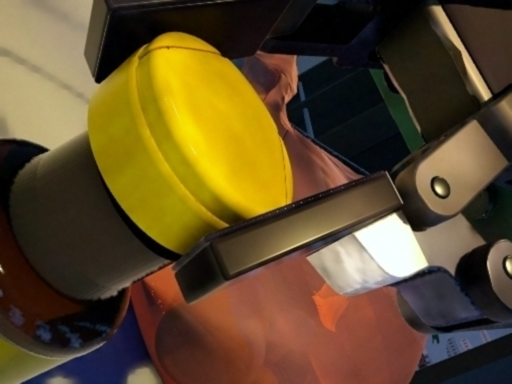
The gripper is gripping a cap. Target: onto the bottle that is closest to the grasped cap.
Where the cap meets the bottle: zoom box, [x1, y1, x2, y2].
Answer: [30, 30, 340, 340]
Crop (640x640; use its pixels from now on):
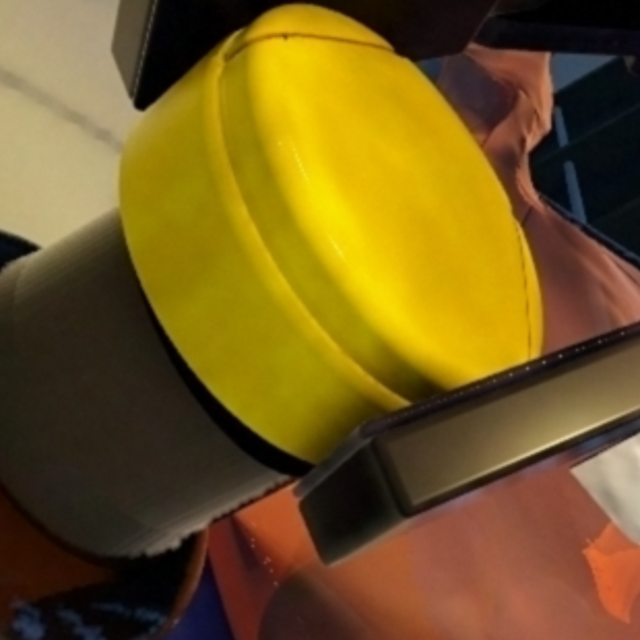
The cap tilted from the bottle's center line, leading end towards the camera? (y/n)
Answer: no
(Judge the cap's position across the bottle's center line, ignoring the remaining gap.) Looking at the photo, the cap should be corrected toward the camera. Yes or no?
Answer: No
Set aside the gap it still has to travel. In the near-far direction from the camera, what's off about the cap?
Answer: It's too near the camera.
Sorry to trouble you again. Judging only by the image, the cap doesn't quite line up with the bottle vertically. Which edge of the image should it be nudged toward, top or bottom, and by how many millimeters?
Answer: Bottom, 2.0 mm
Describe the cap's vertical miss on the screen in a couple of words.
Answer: Too far up
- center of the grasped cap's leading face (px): [292, 275]
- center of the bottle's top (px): [241, 326]
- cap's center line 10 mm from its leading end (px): [370, 224]
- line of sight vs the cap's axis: 57°
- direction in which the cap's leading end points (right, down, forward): [-0.78, 0.43, 0.45]
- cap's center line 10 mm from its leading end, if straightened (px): [381, 225]
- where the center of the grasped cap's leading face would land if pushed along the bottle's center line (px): [223, 313]
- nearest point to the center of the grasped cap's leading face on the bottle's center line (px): [309, 289]
